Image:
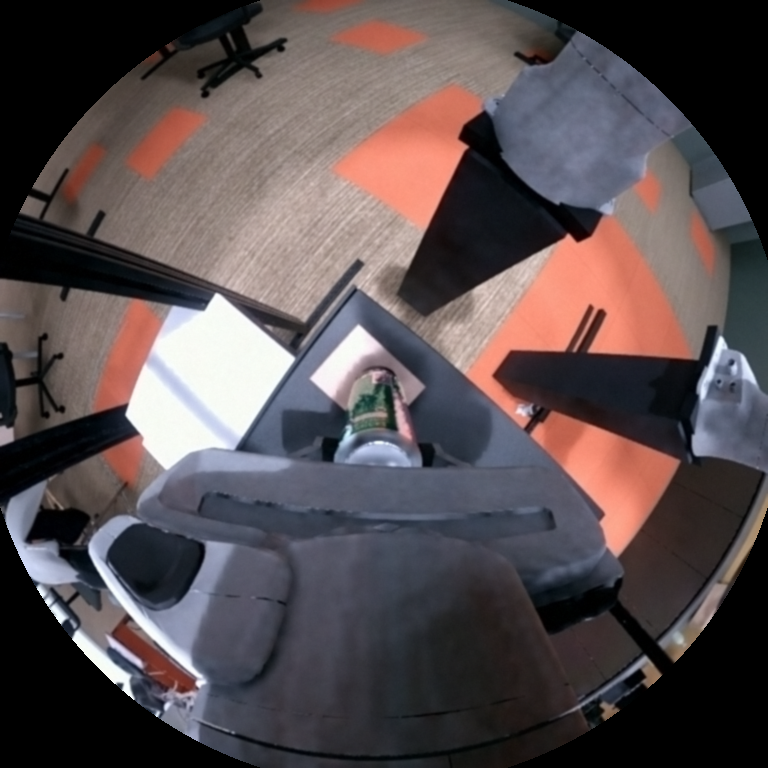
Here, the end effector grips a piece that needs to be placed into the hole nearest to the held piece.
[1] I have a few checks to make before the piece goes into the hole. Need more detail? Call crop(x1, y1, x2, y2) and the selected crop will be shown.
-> crop(310, 310, 470, 470)
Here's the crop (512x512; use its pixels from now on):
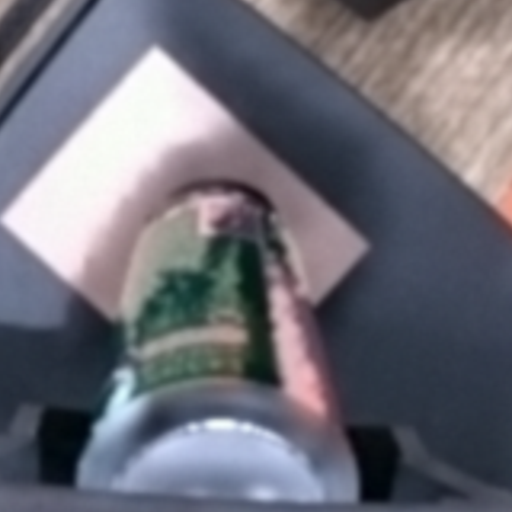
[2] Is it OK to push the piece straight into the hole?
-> Not yet. Swing the piece's tail end 11 degrees up in the image, pivoting on its leading end. Move the piece 0.6 mm right. Then guide it straight in.
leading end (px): (216, 269)
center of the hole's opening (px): (216, 256)
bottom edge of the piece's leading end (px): (216, 344)
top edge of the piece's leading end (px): (215, 189)
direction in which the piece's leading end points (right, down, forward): [-0.02, -0.30, 0.95]
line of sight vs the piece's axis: 20 degrees
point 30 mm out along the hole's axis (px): (218, 270)
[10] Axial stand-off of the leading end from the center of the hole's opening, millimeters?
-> Unclear when looking along the axis: probably 8 to 39 mm. A look from the side would settle it.
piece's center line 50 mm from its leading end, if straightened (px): (220, 299)
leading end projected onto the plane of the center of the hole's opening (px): (214, 257)
